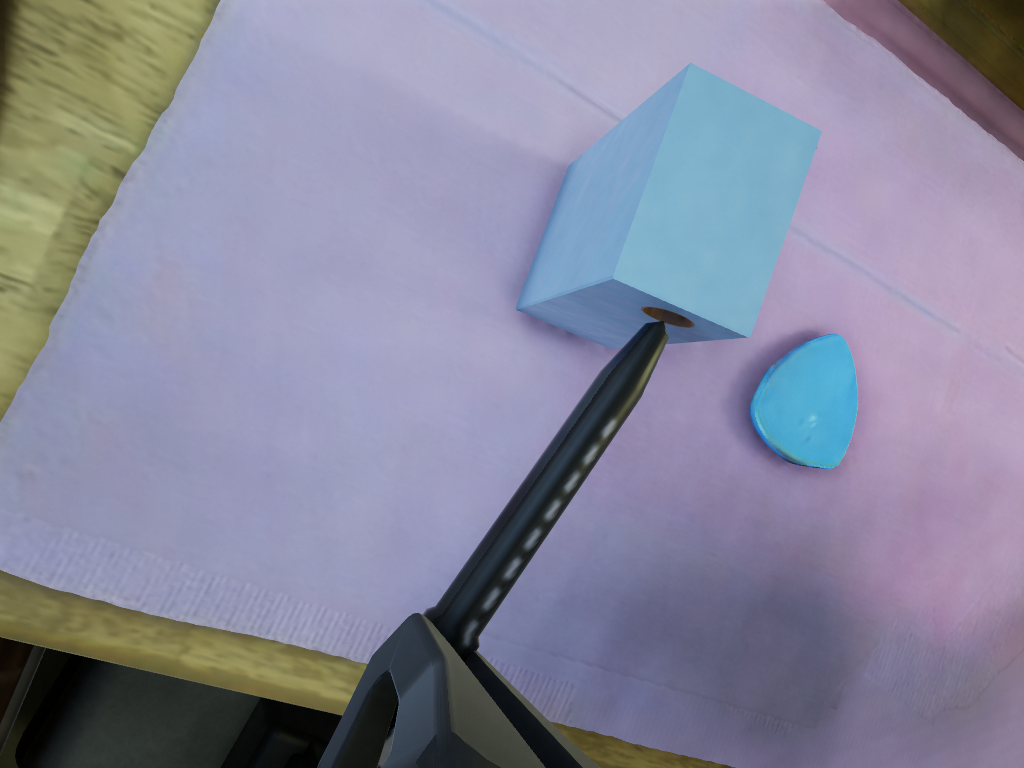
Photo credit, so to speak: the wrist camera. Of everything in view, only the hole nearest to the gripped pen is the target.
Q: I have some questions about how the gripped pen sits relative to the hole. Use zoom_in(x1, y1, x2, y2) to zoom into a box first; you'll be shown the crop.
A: zoom_in(520, 250, 740, 470)
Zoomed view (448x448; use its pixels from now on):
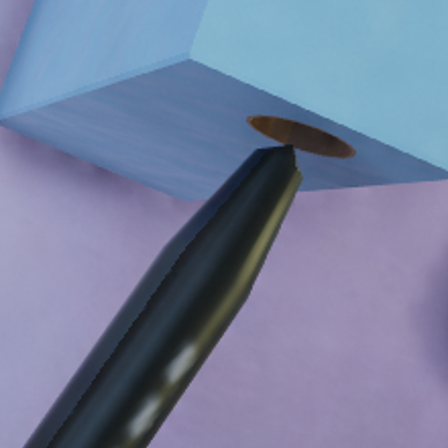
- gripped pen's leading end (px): (293, 144)
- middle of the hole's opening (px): (300, 136)
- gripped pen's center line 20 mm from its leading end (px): (187, 297)
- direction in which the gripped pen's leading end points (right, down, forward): [0.57, -0.81, 0.13]
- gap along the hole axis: 2.3 mm
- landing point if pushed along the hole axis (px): (300, 123)
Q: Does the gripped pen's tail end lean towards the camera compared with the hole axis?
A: yes
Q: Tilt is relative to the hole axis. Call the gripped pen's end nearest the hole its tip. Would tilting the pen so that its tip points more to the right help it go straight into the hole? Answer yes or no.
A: no
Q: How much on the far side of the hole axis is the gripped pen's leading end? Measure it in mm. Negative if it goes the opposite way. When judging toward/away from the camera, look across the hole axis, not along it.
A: -5.9
